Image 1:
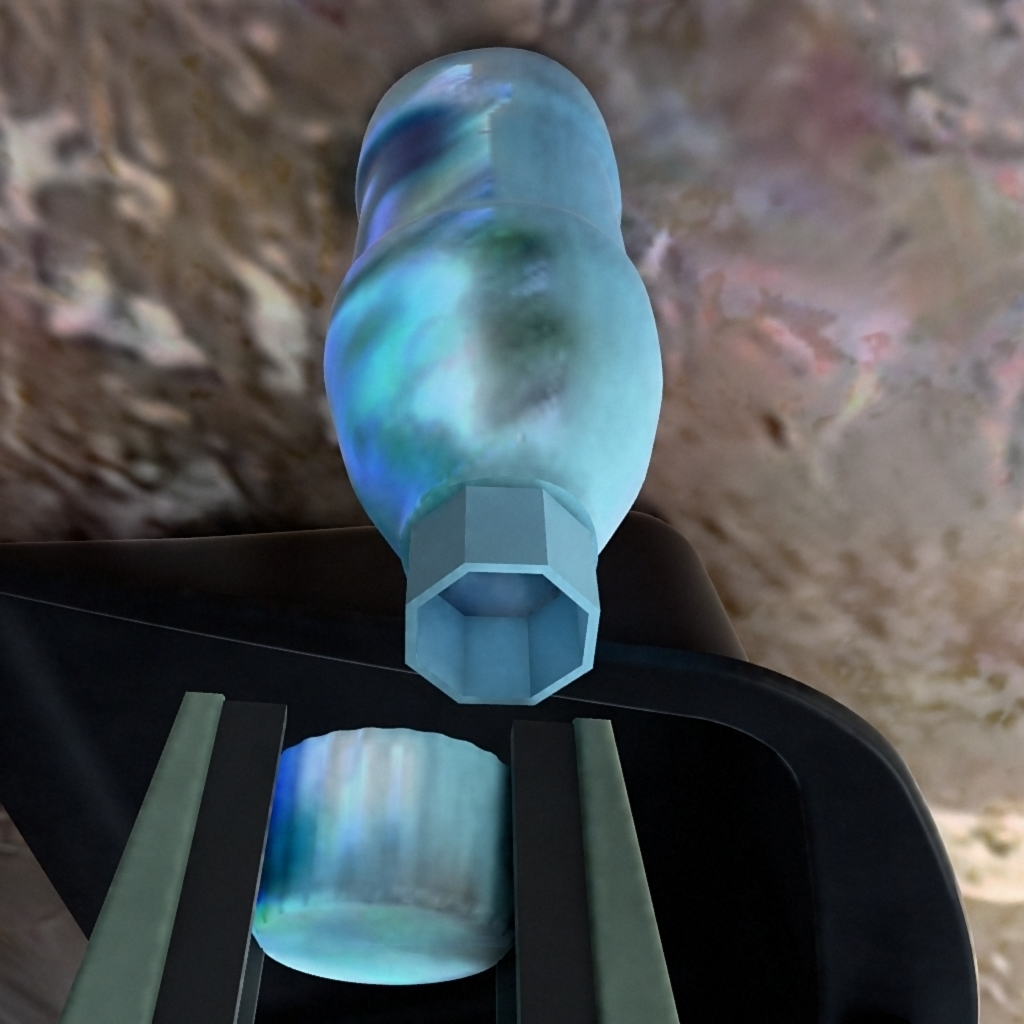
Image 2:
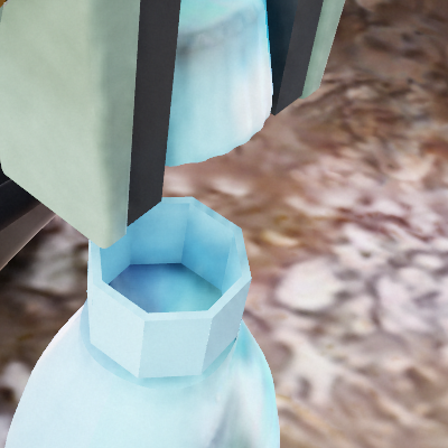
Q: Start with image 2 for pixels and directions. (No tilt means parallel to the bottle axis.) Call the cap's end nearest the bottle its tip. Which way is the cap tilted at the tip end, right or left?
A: Right
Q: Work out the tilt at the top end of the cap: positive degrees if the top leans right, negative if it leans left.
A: -12°
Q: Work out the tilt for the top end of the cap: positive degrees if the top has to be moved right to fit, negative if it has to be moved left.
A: +12°
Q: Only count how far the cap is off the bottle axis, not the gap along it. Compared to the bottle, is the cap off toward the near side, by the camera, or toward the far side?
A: Toward the far side, 17.2 mm.
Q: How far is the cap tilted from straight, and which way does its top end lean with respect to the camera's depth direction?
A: 9 degrees, top end away from the camera
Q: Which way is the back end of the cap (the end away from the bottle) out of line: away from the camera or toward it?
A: Away from the camera
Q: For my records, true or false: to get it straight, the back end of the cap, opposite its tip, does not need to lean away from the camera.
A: True
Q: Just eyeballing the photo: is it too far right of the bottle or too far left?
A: It's too far left.
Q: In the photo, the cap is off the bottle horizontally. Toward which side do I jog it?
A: The right side
